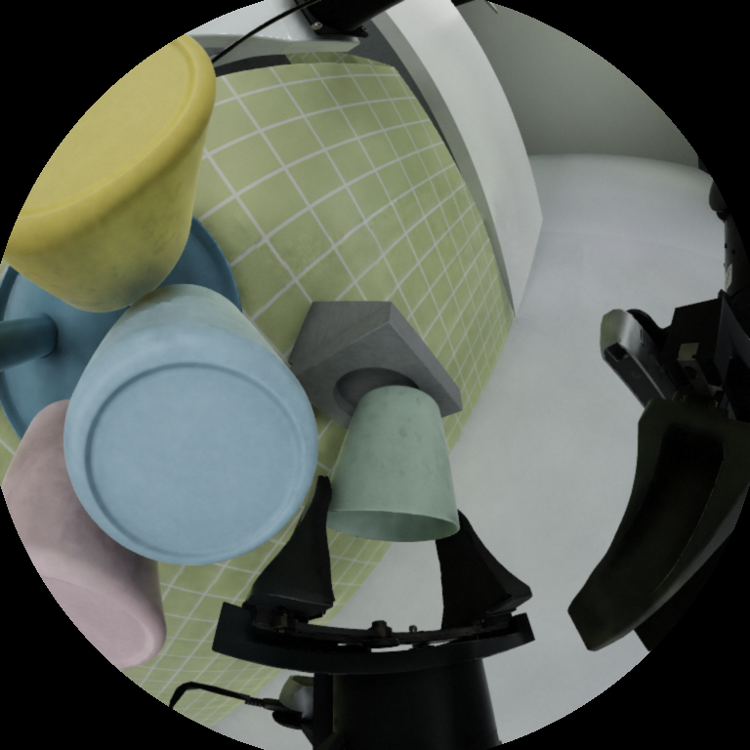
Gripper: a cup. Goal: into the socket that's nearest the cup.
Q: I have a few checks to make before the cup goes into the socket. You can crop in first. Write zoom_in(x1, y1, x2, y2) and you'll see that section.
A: zoom_in(240, 330, 540, 630)
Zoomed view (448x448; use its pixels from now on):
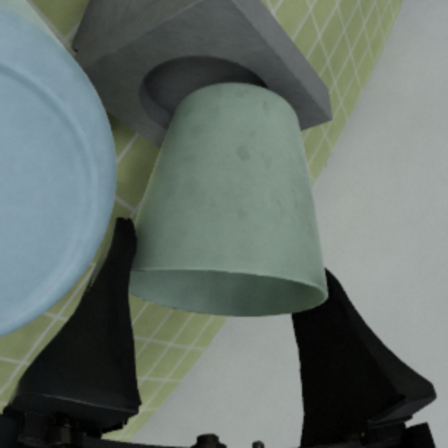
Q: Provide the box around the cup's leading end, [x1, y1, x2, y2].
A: [178, 79, 294, 151]
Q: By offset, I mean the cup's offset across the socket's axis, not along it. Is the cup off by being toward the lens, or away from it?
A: Away from the lens, 5.5 mm.
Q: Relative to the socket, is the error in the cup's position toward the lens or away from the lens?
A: Away from the lens
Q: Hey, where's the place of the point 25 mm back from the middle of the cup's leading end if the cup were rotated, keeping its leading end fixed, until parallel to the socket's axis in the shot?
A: [232, 166]
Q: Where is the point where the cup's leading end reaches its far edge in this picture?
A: [231, 151]
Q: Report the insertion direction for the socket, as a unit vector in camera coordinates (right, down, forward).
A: [0.10, -0.72, 0.69]
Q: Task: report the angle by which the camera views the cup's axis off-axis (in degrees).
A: 52
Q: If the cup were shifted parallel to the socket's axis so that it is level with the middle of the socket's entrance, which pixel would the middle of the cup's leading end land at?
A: [236, 113]
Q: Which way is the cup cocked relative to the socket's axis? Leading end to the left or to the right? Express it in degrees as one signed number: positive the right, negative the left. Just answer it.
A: 0
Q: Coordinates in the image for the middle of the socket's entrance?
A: [204, 103]
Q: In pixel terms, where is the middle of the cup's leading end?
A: [235, 119]
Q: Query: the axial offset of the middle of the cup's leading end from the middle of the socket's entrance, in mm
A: 3.6
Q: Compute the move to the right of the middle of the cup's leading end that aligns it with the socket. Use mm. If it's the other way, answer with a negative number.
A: -14.9
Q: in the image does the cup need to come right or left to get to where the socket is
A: left
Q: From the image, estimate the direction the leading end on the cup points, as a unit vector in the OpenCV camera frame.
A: [0.11, -0.71, 0.70]
